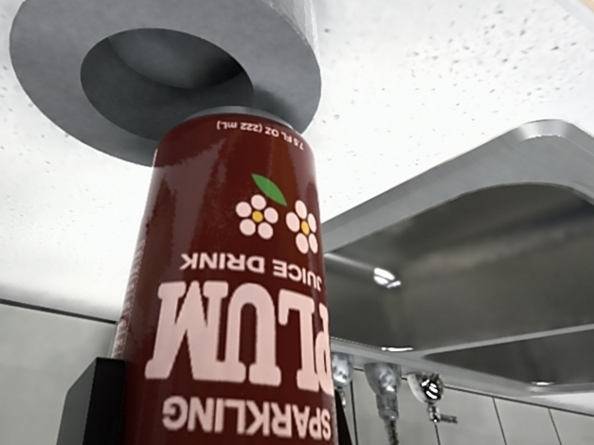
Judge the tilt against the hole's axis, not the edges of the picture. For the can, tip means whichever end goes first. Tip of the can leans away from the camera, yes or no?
No
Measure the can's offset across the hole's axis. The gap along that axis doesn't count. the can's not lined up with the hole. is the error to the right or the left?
to the right
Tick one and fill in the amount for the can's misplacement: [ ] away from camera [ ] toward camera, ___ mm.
Away from camera, 12.5 mm
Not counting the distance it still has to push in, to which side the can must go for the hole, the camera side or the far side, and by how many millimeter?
To the camera side, 12.5 mm.
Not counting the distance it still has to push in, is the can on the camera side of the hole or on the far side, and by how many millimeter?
On the far side, 12.5 mm.
